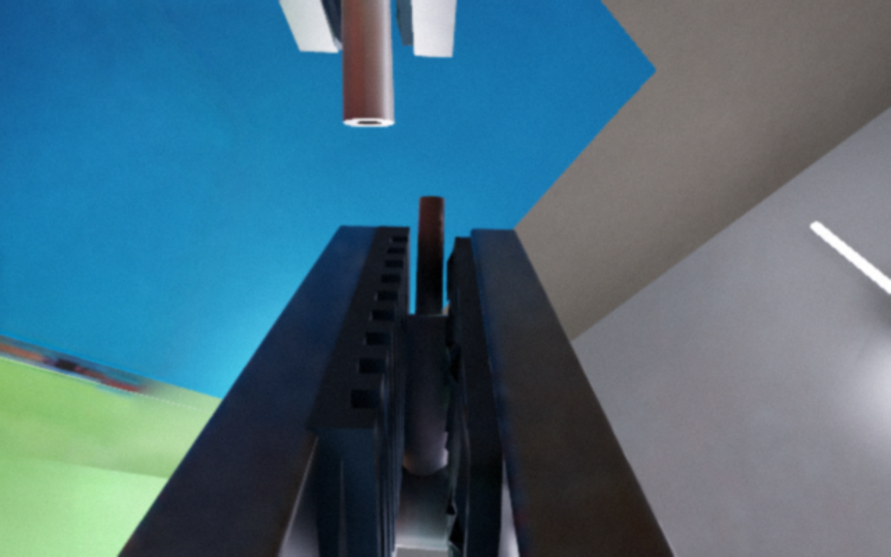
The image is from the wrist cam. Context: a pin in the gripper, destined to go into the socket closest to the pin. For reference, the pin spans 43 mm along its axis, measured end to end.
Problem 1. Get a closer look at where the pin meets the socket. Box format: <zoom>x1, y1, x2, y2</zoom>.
<zoom>280, 60, 640, 420</zoom>
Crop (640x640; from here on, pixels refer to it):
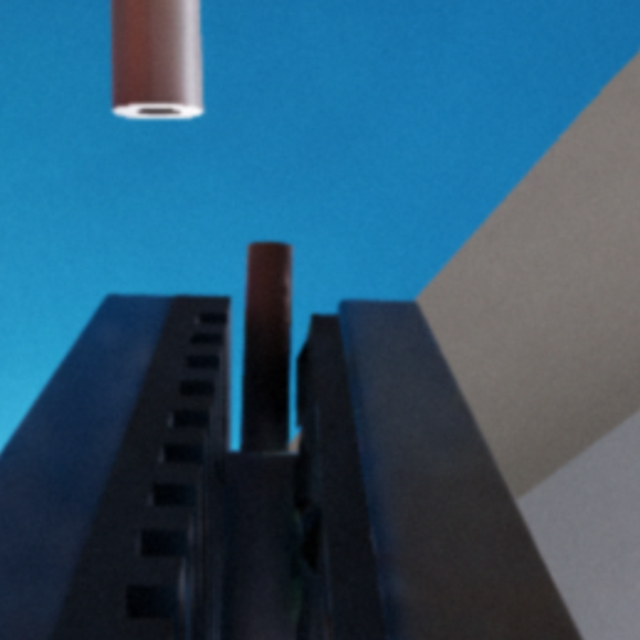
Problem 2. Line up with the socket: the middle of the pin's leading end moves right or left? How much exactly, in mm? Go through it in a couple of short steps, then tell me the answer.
Leading end at (270, 241), socket at (158, 110)
Gap along the axis ≈ 9.2 mm
Pushed straight in, it lands at (274, 109)
Its miss has a component of 116.0 px right
Scale that way ≈ 14.21 px/mm
Offset = 116.0 / 14.21 = 8.2 mm
Answer: Left, 8.2 mm
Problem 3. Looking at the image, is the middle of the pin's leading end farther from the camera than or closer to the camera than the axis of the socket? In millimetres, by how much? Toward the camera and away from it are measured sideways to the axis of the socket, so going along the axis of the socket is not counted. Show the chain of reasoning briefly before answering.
Leading end at (270, 241), socket at (158, 110)
Gap along the axis ≈ 9.2 mm
Pushed straight in, it lands at (274, 109)
Its miss has a component of 6.9 px closer to the camera
Scale that way ≈ 2.87 px/mm
Offset = 6.9 / 2.87 = 2.4 mm
Answer: Closer, 2.4 mm
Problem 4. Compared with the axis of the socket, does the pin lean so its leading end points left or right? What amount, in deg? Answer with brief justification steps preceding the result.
Leading end at (270, 241)
20 mm back along its center line: (262, 526)
If it were straight, that would be at (261, 521)
The difference has a component of 0.6 px left
At about 14.07 px/mm, that's 0.6 / 14.07 = 0.0 mm
Its rear end leans asin(0.0 / 20) = 0° that way
Answer: 0°
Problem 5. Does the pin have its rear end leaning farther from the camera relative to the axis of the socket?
No
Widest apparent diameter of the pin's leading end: 46 px
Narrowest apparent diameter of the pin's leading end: 8 px
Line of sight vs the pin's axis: 80°
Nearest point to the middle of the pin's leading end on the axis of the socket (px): (155, 239)
